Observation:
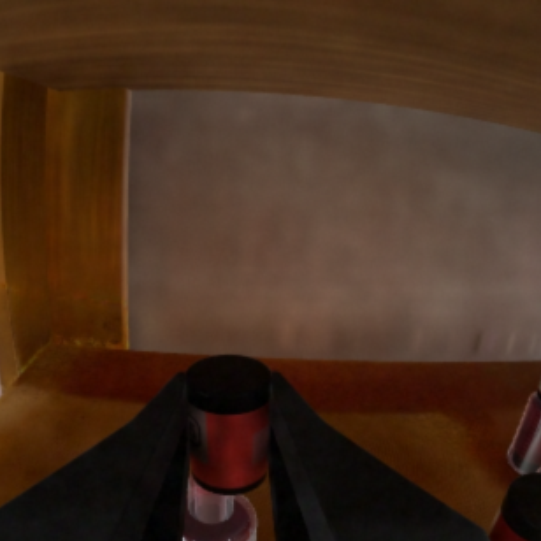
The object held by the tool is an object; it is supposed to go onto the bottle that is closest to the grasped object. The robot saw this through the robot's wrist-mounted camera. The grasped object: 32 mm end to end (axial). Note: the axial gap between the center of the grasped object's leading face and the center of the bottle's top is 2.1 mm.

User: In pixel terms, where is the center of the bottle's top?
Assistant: (211, 480)

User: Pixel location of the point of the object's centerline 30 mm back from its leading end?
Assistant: (228, 378)

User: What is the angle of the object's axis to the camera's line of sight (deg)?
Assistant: 49°

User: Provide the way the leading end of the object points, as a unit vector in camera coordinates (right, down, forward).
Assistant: [0.00, 0.95, 0.30]

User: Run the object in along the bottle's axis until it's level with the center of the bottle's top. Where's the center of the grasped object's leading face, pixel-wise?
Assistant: (229, 475)

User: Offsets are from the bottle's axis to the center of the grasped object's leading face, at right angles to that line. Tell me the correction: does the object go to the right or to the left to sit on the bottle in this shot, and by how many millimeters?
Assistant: To the left, 5 millimeters

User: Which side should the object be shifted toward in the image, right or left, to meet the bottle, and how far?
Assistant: Left, 5 mm

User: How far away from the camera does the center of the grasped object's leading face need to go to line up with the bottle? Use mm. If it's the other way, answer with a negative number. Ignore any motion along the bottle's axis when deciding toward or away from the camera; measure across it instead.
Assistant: -3

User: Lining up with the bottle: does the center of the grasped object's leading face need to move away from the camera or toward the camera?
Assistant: Toward

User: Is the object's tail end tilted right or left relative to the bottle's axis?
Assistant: Left

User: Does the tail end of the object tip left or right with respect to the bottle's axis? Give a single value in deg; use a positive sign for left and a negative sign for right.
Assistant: 3
